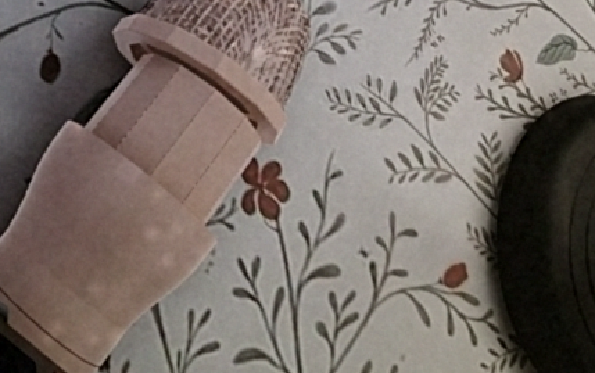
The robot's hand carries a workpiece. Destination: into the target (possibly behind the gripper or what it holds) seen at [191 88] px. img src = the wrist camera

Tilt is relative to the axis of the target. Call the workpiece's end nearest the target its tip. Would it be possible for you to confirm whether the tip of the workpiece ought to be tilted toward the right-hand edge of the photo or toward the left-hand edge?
It ought to be tilted toward the left-hand edge.

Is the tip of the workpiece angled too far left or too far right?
Too far right

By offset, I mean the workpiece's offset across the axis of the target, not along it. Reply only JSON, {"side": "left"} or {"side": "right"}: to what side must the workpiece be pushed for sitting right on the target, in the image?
{"side": "left"}

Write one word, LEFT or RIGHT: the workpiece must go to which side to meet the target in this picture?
LEFT

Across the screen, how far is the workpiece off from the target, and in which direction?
3.6 mm to the right

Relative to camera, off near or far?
Near

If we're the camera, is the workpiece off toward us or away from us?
toward us

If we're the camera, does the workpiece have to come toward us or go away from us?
away from us
